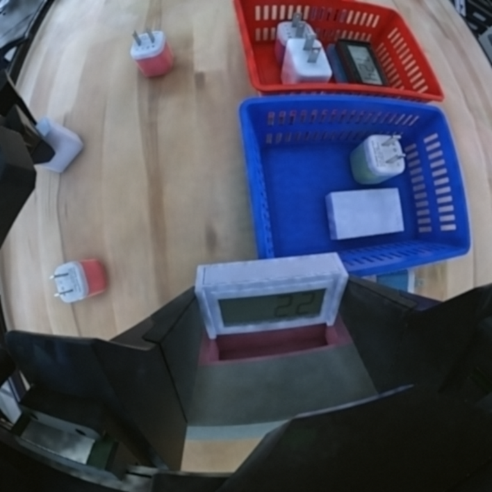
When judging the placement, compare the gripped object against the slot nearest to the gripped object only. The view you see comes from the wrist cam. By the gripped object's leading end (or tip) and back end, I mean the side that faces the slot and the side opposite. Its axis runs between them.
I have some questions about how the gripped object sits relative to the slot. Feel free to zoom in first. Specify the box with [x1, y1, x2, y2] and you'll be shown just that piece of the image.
[110, 170, 370, 430]
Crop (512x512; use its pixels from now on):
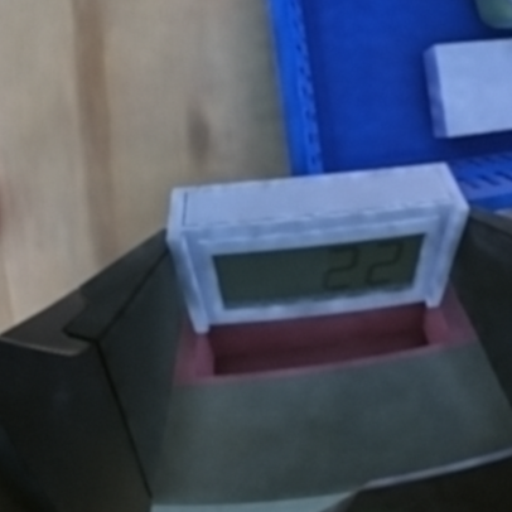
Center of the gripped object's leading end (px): (316, 298)
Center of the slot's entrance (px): (320, 331)
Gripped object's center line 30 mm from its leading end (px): (318, 210)
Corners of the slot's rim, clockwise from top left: (198, 315), (430, 283), (452, 340), (195, 377)
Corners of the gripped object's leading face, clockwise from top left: (197, 284), (422, 260), (439, 306), (196, 333)
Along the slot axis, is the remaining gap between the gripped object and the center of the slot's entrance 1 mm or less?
No
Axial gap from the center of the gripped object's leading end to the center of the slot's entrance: 10 mm
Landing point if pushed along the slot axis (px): (318, 322)
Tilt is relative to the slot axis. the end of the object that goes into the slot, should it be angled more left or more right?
right
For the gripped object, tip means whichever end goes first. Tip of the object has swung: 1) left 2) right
1
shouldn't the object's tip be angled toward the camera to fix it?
yes
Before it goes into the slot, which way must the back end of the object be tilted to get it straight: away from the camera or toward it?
The back end must be tilted 5° away from the camera.
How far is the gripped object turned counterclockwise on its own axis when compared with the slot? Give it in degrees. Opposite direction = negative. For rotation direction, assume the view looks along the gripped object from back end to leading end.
0
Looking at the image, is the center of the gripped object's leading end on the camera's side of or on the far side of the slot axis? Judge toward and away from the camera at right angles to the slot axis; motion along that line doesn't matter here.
Far side
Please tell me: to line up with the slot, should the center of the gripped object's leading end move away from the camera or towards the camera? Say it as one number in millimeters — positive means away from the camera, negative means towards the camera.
-3
